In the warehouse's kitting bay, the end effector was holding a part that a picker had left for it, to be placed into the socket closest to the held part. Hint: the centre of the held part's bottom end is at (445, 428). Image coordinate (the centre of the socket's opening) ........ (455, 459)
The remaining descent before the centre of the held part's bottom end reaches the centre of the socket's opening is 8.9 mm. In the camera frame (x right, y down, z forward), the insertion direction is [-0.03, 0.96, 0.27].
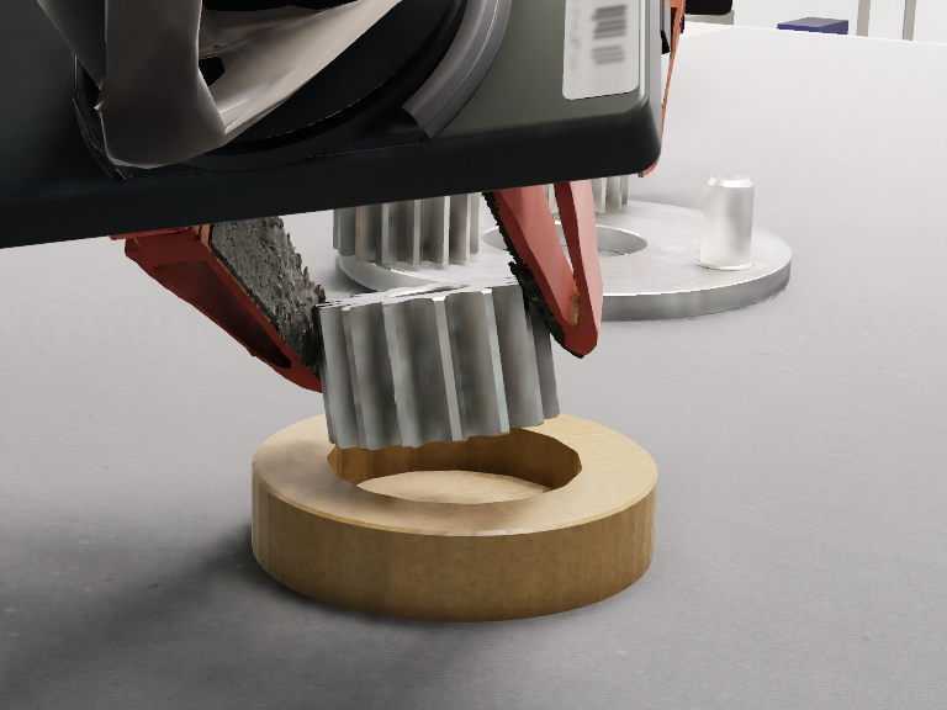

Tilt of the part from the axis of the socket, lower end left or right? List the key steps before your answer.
Lower end at (445, 428)
20 mm back along its center line: (430, 319)
If it were straight, that would be at (447, 322)
The difference has a component of 17.2 px left
At about 5.55 px/mm, that's 17.2 / 5.55 = 3.1 mm
Its rear end leans asin(3.1 / 20) = 9° that way, so its lower end points right
=> Right
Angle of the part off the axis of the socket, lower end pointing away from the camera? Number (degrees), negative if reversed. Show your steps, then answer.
If it were straight, the part would be seen about 72° from end-on
It's seen about 82° from end-on
Its rear end leans 82 - 72 = 10° away from the camera, so its lower end points towards the camera
=> -10
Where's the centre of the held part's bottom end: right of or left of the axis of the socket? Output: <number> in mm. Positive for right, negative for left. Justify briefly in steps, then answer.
Lower end at (445, 428), socket at (455, 459)
Gap along the axis ≈ 8.9 mm
Pushed straight in, it lands at (444, 474)
Its miss has a component of 10.5 px left
Scale that way ≈ 5.39 px/mm
Offset = 10.5 / 5.39 = 1.9 mm
=> -1.9
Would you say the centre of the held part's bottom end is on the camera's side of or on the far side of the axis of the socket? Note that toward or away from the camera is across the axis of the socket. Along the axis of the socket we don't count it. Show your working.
Lower end at (445, 428), socket at (455, 459)
Gap along the axis ≈ 8.9 mm
Pushed straight in, it lands at (444, 474)
Its miss has a component of 15.3 px towards the camera
Scale that way ≈ 1.77 px/mm
Offset = 15.3 / 1.77 = 8.6 mm
=> Camera's side
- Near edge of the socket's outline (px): (454, 503)
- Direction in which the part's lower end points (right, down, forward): [0.13, 0.99, 0.10]
